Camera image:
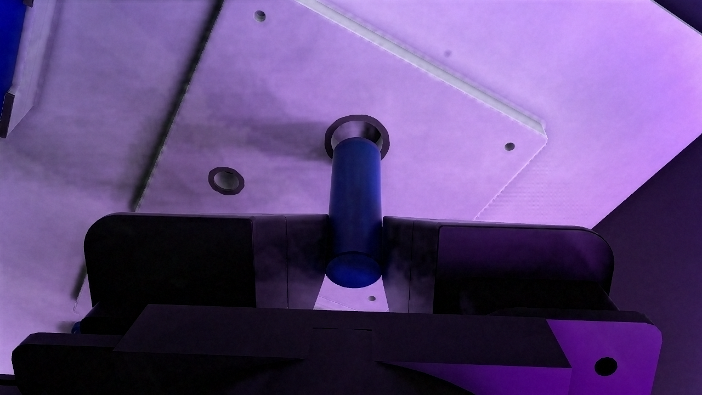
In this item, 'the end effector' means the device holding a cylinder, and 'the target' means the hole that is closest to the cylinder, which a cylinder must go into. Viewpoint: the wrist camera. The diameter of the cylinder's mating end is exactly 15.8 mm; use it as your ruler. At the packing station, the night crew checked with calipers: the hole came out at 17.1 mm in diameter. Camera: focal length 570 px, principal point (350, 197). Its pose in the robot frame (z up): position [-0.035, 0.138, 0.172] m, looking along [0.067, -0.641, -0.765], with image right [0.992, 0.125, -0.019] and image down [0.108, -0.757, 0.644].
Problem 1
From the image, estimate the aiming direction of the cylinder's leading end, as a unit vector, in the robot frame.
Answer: [-0.01, 0.07, -1.00]

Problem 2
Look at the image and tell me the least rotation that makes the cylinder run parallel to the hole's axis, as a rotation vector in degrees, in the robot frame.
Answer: [-4, 0, 0]

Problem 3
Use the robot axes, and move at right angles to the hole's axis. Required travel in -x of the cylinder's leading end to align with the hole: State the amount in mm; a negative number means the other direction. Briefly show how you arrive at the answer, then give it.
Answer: Move right ≈ 0.0 mm, along [0.99, 0.12, 0.00]
Move away from the camera ≈ -2.8 mm, along [0.12, -0.99, 0.00]
x: 0.0 × 0.99 + -2.8 × 0.12 = -0.3 mm
Answer: 0.3

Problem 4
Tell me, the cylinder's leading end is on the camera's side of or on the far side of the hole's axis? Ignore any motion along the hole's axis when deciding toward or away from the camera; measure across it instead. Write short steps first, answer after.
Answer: Leading end at (356, 155), hole at (356, 142)
Gap along the axis ≈ 3.2 mm
Pushed straight in, it lands at (356, 149)
Its miss has a component of 6.8 px away from the camera
Scale that way ≈ 2.46 px/mm
Offset = 6.8 / 2.46 = 2.8 mm
Answer: Far side

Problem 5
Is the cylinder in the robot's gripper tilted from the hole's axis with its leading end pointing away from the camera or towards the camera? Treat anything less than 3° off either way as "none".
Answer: Towards

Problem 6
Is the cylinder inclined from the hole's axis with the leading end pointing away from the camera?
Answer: No

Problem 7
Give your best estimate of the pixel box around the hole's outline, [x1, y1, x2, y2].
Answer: [331, 120, 382, 163]

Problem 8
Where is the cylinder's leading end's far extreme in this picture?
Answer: (356, 172)

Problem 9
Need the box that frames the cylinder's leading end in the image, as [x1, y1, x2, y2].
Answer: [333, 136, 380, 172]

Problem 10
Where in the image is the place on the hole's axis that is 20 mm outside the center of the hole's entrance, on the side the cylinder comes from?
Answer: (356, 179)

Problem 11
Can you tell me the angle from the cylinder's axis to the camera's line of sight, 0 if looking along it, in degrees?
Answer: 40°

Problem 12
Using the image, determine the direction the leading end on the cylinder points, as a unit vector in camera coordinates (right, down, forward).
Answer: [0.02, -0.70, 0.72]

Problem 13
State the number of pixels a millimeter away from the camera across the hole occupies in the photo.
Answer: 2.5

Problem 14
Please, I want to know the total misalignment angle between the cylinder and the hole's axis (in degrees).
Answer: 4°
